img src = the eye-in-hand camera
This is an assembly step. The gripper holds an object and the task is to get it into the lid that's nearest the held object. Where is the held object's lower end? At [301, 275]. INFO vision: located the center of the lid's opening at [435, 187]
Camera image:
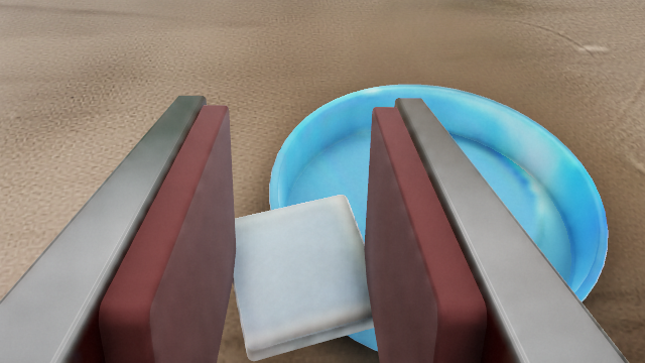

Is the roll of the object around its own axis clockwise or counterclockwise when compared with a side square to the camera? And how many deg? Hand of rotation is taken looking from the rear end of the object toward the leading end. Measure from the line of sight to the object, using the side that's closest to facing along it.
counterclockwise, 13°
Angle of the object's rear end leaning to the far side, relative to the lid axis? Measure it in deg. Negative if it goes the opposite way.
0
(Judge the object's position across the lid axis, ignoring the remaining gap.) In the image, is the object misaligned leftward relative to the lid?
Yes
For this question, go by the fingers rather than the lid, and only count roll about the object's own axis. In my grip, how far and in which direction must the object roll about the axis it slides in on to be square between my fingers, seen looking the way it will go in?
14° clockwise
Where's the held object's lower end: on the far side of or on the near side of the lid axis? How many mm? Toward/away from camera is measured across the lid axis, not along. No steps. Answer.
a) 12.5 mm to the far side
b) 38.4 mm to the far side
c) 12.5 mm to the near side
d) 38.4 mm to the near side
d
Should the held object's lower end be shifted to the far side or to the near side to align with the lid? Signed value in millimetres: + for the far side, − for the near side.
38.4
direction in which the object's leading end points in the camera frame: [-0.02, 0.67, 0.74]
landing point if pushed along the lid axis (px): [301, 339]
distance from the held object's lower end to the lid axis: 43.1 mm
